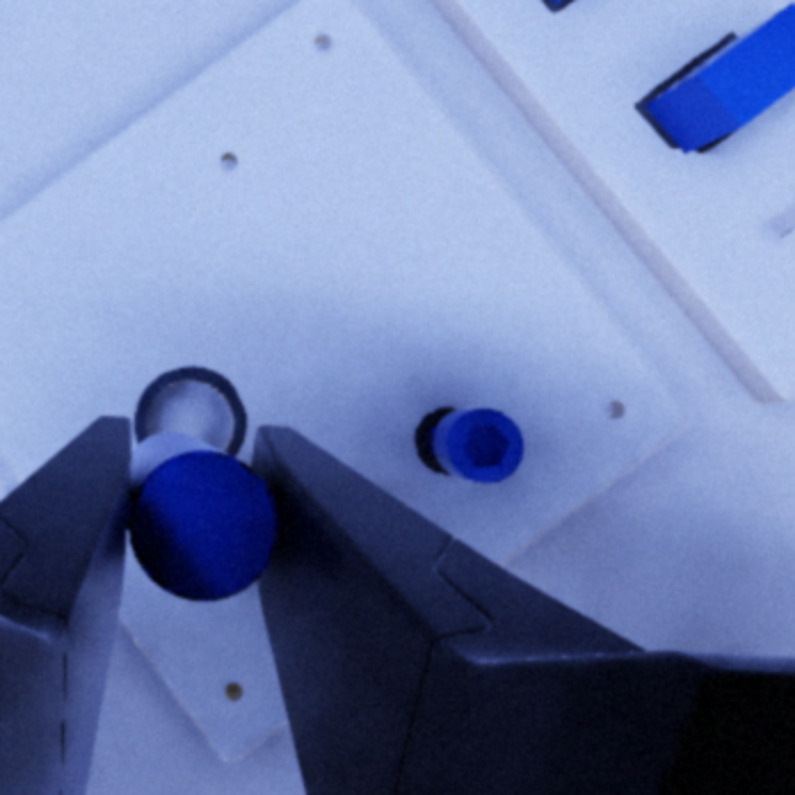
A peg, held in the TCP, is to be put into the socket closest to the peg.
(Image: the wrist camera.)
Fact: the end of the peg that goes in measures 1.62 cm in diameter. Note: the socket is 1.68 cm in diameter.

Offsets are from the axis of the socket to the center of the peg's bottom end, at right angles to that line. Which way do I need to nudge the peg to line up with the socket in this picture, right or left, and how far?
Right, 4 mm
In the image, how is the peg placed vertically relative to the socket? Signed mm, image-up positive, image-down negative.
-9 mm
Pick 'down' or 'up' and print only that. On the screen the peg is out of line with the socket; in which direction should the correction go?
up
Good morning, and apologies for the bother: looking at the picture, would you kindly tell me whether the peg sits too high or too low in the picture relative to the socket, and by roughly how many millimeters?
Too low, by 9 mm
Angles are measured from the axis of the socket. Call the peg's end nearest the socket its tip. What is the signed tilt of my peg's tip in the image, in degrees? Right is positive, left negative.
-3°
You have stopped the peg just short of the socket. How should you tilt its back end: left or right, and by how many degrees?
Left, 3°
